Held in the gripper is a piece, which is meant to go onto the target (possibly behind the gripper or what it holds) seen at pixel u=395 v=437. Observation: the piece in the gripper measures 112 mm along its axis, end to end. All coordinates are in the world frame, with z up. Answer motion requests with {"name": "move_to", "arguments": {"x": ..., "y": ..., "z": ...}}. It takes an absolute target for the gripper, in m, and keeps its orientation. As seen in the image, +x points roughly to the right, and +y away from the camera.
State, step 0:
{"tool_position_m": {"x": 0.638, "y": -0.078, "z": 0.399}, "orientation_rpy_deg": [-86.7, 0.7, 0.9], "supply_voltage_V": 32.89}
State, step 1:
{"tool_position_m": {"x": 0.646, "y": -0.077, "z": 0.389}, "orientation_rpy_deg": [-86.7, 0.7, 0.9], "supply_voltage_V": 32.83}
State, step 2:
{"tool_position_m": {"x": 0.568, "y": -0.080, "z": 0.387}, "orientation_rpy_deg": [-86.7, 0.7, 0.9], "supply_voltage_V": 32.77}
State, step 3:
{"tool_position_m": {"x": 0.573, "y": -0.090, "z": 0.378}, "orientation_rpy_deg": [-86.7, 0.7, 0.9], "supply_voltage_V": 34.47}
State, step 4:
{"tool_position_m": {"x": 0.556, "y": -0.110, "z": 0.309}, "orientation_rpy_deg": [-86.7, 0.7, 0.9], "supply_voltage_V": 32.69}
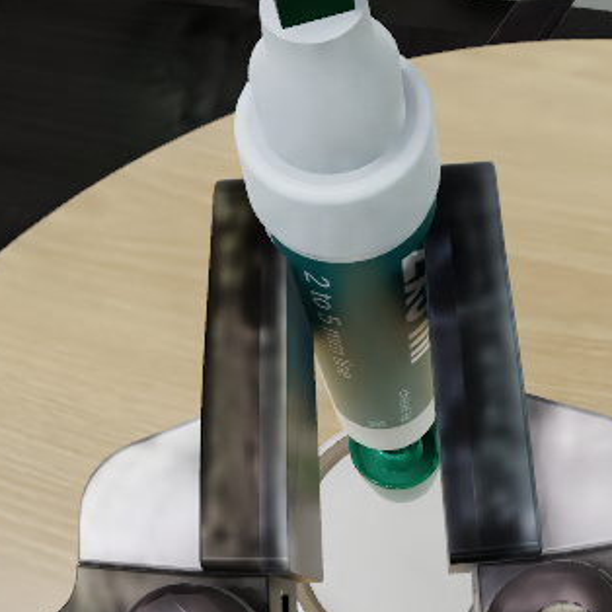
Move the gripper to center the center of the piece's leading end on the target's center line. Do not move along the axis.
{"name": "move_to", "arguments": {"x": 0.557, "y": -0.113, "z": 0.309}}

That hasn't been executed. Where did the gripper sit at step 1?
{"x": 0.646, "y": -0.077, "z": 0.389}
